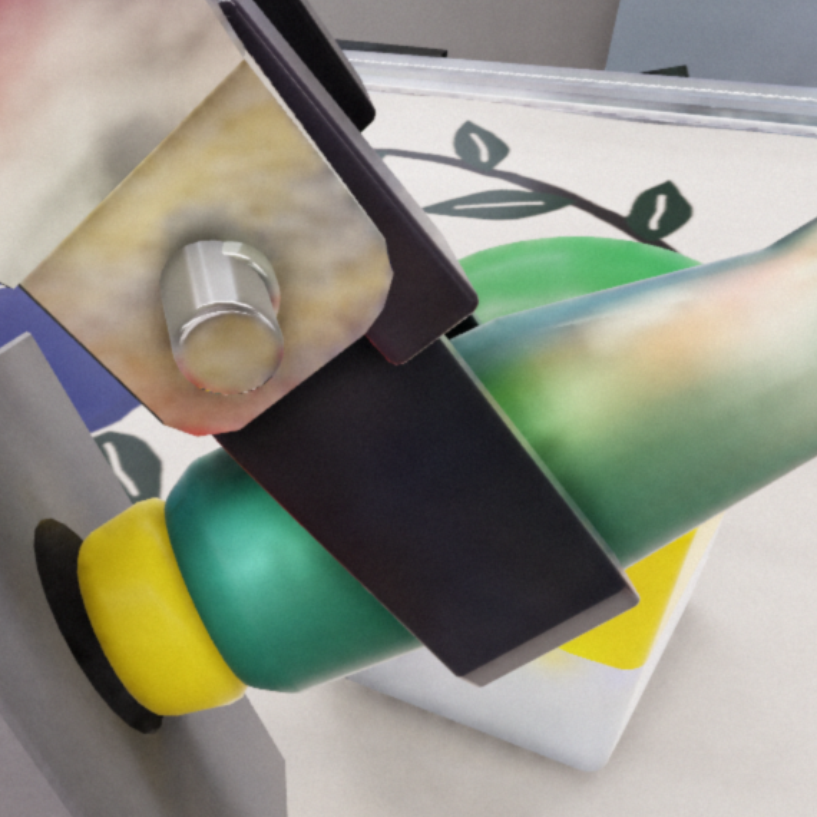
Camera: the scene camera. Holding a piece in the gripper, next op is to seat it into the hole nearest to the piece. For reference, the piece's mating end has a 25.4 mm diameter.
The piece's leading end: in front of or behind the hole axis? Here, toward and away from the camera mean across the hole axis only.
Behind
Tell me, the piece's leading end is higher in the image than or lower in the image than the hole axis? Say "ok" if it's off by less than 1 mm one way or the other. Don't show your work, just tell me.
Lower
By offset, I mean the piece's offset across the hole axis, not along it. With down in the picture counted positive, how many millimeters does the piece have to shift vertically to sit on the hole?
-1.5 mm
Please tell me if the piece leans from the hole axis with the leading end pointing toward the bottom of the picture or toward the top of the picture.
Up
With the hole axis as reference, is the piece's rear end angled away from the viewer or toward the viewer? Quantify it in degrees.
1 degree away
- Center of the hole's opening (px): (102, 625)
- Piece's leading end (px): (118, 631)
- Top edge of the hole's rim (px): (46, 517)
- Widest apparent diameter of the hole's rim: 242 px
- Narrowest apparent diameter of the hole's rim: 73 px
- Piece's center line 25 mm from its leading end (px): (315, 541)
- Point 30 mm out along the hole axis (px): (337, 502)
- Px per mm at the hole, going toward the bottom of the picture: 8.5
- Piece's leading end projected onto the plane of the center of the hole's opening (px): (110, 635)
